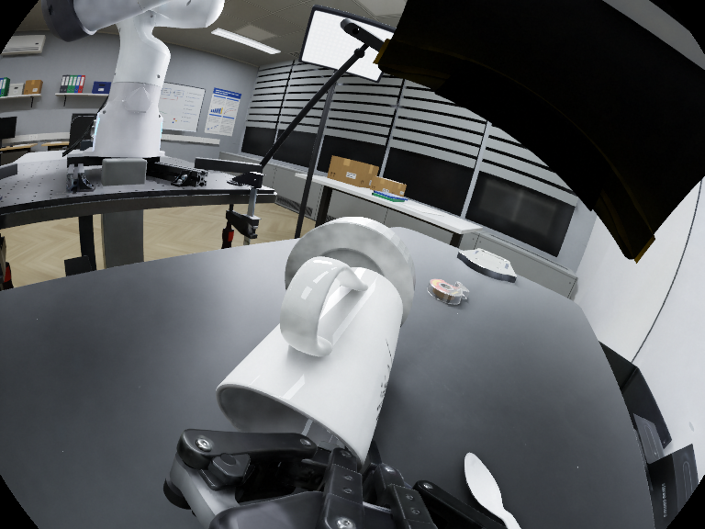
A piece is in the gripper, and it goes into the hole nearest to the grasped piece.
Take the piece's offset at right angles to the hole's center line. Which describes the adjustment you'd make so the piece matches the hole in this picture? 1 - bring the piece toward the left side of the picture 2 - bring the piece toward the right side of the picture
1
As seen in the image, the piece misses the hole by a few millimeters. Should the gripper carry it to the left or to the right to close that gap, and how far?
To the left, 20 mm
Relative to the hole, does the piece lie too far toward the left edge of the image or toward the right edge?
It lies too far toward the right edge.
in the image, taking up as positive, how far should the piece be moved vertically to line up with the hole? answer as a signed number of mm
+2 mm
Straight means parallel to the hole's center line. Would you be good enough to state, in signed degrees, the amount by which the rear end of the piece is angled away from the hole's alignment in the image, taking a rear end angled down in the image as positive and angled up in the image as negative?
+10.6°
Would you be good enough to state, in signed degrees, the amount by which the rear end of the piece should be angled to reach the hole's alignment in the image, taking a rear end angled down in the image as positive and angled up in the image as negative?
-10.6°
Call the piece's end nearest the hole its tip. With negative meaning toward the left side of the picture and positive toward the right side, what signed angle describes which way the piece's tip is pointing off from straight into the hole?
+4.9°
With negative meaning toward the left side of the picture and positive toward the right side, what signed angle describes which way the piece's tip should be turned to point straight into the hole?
-4.9°
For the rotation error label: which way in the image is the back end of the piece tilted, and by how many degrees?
Left, 4.9°
